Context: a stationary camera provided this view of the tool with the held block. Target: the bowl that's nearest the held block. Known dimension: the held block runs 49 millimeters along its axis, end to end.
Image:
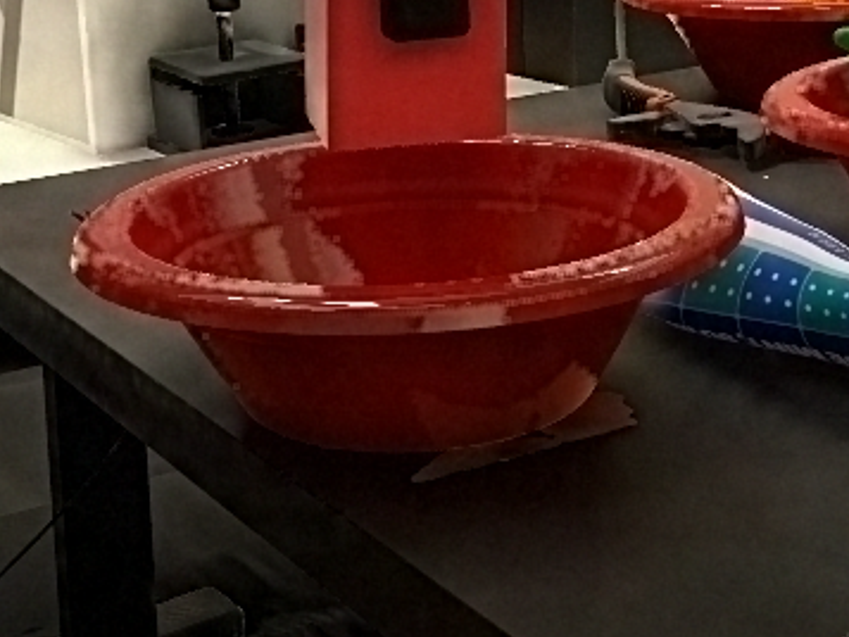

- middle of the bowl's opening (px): [410, 202]
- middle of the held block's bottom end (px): [402, 126]
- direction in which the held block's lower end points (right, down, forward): [0.04, 0.99, 0.11]
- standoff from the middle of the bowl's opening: 20.5 mm
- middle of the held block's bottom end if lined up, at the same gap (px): [406, 126]
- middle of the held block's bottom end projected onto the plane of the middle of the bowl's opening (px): [406, 202]
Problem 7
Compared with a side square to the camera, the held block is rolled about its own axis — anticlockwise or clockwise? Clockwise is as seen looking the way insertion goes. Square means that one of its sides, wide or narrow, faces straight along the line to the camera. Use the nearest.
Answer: anticlockwise
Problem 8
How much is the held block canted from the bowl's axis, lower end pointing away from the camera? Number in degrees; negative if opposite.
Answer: 0.2
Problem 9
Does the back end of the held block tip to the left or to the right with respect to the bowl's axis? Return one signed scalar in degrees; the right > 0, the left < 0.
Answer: 0.6
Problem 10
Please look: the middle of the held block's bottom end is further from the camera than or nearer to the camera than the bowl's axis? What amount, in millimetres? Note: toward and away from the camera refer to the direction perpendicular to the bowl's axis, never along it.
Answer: Can't tell exactly from this view: somewhere between 3.0 mm nearer and 8.0 mm further. I'd look again from closer, or from another side.
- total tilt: 0.6°
